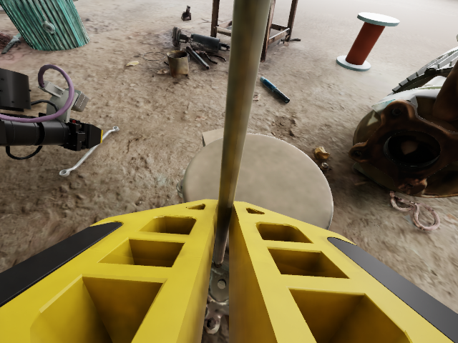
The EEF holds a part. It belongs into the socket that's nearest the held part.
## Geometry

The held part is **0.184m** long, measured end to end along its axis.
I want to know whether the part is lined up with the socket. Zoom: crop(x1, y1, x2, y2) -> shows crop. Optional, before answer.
crop(160, 220, 260, 320)
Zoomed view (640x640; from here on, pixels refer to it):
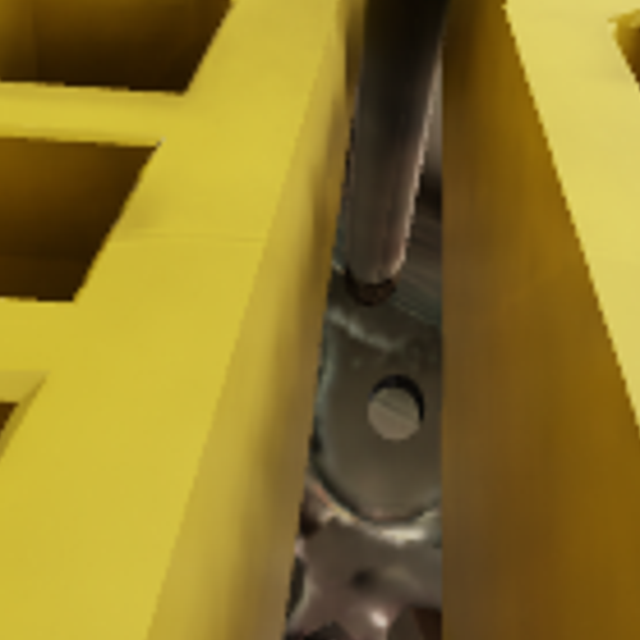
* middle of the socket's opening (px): (396, 406)
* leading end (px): (370, 278)
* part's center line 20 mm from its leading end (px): (381, 199)
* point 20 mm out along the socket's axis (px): (404, 379)
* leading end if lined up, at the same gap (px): (405, 376)
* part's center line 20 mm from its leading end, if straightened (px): (375, 226)
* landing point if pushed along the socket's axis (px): (366, 321)
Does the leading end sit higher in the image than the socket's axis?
yes
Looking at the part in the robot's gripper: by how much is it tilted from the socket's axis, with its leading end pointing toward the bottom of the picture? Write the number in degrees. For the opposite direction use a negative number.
+6
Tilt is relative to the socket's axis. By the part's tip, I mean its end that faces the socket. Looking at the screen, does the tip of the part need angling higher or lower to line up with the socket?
Higher
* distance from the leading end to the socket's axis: 8.7 mm
